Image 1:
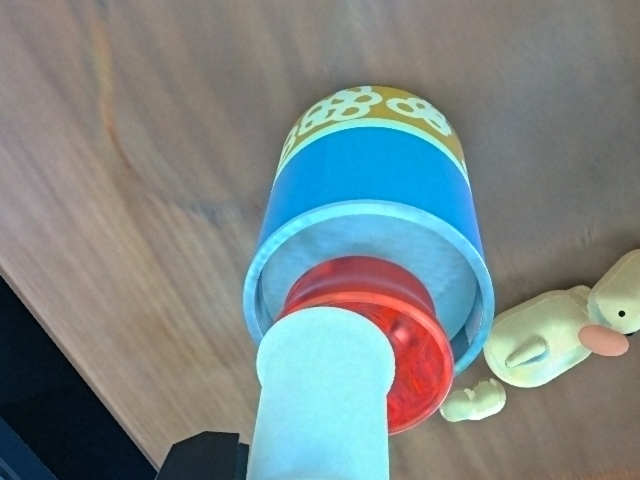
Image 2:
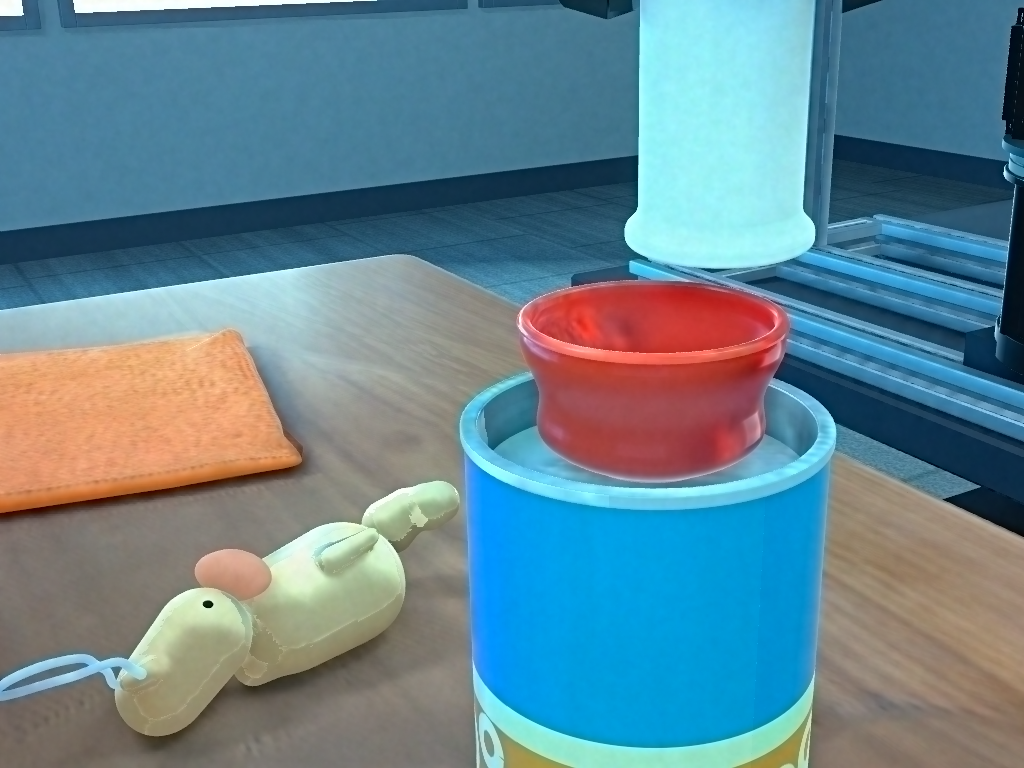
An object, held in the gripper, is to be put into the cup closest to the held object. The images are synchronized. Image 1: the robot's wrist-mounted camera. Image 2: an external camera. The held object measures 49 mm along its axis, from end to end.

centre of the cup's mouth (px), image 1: (356,372)
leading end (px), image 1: (325,362)
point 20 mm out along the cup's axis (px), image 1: (353,434)
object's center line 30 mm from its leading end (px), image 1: (319,467)
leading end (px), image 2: (718,239)
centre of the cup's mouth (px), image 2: (651,313)
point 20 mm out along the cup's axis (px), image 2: (653,200)
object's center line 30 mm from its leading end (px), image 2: (724,42)
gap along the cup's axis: 17 mm
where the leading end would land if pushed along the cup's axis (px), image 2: (714,343)
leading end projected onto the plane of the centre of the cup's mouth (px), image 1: (330,312)
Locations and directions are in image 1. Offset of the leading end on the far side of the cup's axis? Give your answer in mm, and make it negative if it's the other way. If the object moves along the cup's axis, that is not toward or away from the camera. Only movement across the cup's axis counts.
-18
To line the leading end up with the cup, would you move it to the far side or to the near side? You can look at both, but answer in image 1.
far side
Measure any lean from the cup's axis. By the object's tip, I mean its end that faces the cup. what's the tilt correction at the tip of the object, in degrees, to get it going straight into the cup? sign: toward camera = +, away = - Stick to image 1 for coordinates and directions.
+4°
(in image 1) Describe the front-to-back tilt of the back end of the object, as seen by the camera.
Leaning toward the camera
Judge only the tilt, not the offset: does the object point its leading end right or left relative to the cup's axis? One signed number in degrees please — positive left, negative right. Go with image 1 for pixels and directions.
+1
